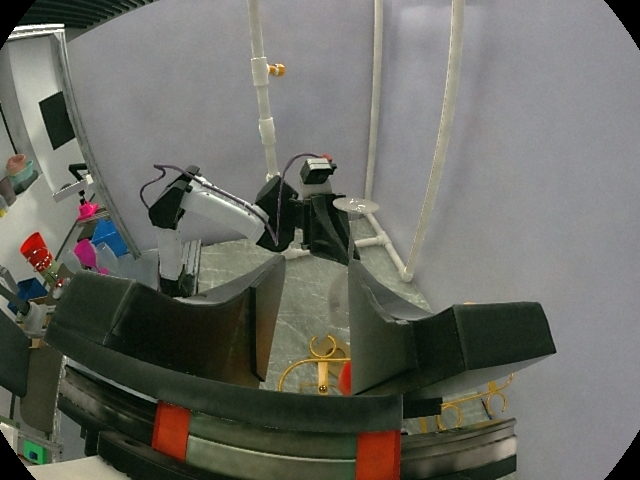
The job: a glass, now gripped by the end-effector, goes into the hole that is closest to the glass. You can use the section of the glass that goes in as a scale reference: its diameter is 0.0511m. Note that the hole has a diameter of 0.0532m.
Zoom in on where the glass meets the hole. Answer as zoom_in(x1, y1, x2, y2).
zoom_in(230, 230, 410, 410)
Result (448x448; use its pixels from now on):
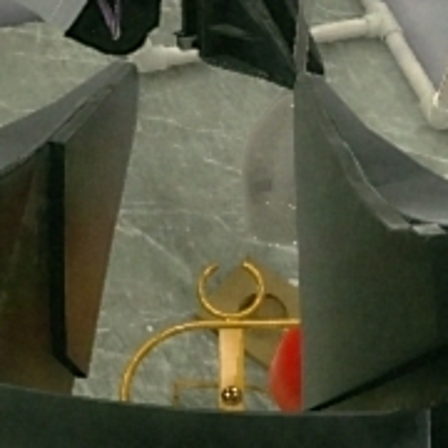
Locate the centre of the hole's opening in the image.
[262, 315]
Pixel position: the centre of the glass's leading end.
[276, 224]
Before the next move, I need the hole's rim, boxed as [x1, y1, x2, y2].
[236, 292, 287, 338]
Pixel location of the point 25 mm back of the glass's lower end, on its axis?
[280, 198]
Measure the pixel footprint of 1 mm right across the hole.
1.0
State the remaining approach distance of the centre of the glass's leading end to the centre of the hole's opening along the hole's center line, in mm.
Hard to tell at this size: probably 197 to 265 mm. A closer look would settle it.
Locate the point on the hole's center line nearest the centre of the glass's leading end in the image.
[278, 207]
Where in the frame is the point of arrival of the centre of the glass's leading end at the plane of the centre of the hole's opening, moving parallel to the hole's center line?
[260, 327]
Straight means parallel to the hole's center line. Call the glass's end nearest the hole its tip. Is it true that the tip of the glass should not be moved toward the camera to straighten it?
Yes
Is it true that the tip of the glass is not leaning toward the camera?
No
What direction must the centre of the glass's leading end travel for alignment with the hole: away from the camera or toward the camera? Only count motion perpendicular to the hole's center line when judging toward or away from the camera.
Away
